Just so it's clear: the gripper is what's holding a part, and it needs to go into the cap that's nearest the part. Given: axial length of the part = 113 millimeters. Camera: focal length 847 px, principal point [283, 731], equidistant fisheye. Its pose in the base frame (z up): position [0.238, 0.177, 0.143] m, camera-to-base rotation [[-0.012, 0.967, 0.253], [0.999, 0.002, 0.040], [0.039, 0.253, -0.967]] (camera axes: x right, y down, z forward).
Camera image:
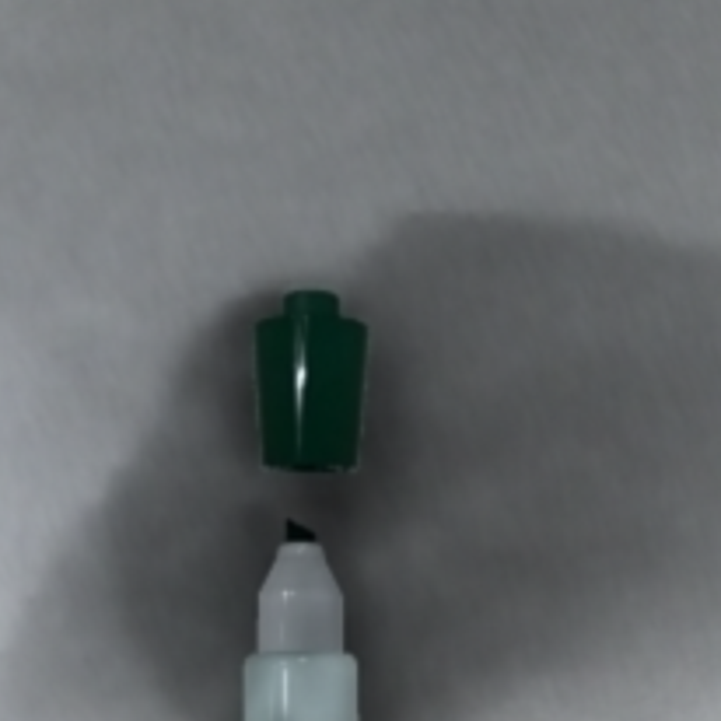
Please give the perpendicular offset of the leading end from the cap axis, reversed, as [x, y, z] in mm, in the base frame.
[0.0, 2.3, 0.2]

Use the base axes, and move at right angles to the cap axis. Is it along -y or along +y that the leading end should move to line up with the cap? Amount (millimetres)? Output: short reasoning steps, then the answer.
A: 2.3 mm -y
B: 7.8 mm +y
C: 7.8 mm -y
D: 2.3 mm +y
Move right ≈ 2.3 mm, along [-0.01, 1.00, 0.06]
Move to the far side ≈ 0.0 mm, along [0.00, 0.06, -1.00]
y: 2.3 × 1.0 + 0.0 × 0.06 = 2.3 mm
Answer: D

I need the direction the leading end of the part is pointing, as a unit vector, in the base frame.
[-0.97, 0.00, -0.25]

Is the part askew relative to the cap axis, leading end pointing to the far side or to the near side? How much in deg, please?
far side, 14 degrees

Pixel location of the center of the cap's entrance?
[310, 469]

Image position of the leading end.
[294, 518]

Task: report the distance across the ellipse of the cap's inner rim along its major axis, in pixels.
86 px

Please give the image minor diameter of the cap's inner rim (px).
5 px

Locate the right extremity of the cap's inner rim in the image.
[353, 469]

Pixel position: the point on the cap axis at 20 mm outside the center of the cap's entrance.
[309, 594]

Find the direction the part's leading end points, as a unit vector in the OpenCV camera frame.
[0.00, -1.00, -0.01]

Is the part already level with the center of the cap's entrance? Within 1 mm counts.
no

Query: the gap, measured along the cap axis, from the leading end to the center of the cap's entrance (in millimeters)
7.9 mm

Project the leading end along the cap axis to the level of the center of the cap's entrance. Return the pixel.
[295, 468]

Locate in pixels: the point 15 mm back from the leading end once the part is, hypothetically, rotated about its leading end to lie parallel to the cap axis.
[294, 612]
